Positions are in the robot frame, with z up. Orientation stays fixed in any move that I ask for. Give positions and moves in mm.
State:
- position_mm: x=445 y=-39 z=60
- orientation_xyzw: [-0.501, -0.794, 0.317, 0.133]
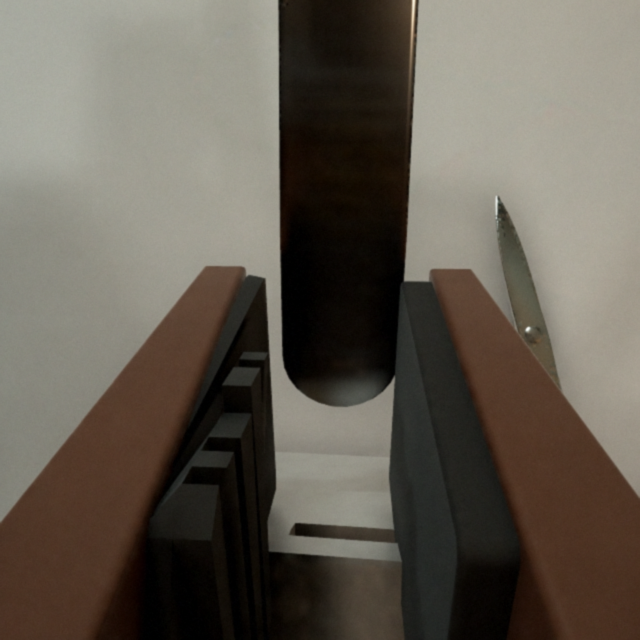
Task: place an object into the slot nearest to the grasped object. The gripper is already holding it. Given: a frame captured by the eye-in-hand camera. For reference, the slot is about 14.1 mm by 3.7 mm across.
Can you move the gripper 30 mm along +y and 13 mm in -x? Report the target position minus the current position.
x=-13 y=30 z=0
